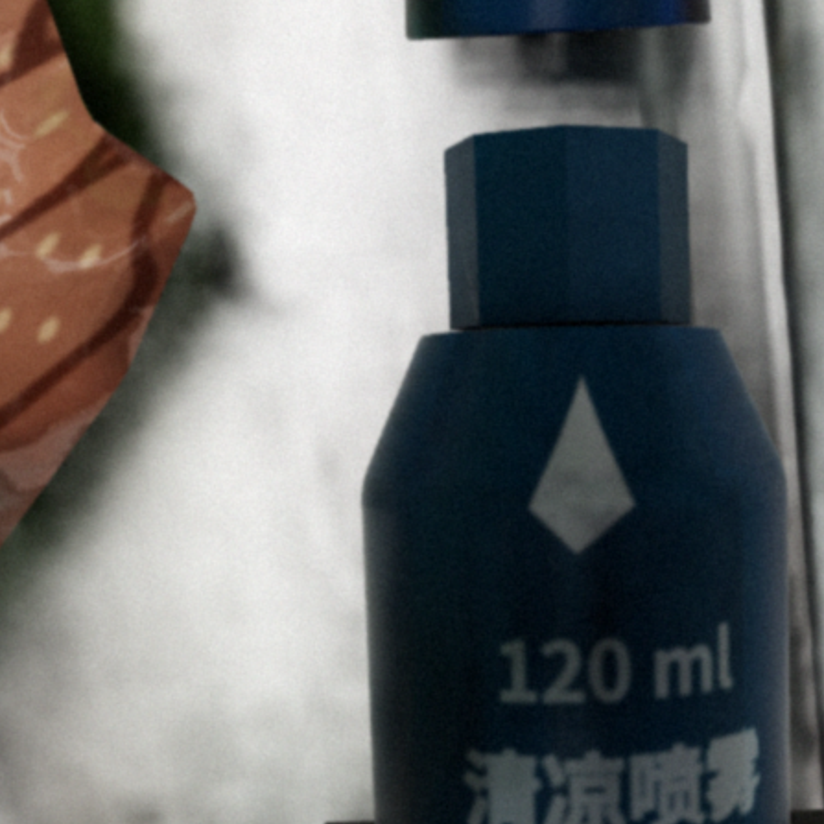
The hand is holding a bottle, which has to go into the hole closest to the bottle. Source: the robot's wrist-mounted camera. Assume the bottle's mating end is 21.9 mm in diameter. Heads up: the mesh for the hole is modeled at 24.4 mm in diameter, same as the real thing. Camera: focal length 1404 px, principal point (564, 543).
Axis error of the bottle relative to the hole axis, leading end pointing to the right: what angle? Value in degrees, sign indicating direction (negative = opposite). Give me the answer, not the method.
1
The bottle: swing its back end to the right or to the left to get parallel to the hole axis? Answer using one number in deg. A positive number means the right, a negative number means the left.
1
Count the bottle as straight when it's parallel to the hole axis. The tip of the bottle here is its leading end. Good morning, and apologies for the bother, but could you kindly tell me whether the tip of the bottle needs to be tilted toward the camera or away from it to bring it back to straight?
Toward
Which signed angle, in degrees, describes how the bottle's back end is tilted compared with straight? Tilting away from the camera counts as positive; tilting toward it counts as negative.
-14°
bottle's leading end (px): (565, 147)
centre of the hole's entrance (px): (558, 32)
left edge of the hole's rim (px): (428, 39)
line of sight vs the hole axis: 90°
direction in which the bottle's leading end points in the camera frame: [-0.02, -0.99, -0.11]
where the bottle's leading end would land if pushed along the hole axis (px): (559, 32)
